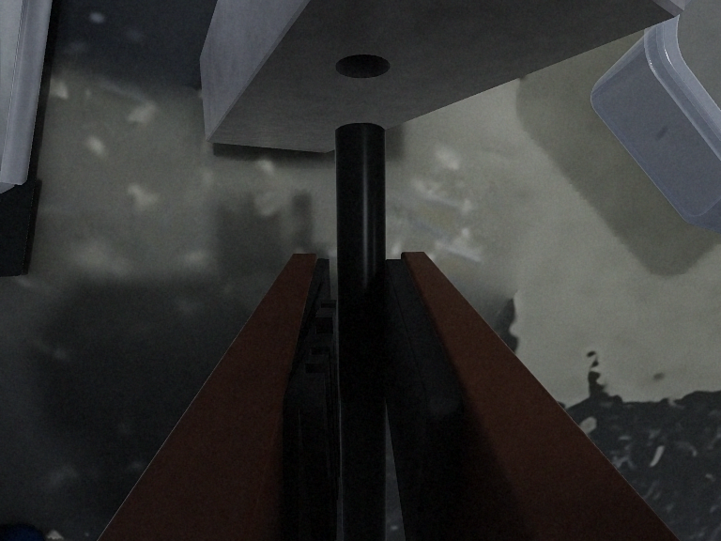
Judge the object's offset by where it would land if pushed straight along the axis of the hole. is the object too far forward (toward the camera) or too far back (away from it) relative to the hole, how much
too far forward, 5.9 mm
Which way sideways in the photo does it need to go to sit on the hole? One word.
right
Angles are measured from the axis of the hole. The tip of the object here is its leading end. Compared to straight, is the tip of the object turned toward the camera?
No
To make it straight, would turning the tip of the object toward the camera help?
Yes
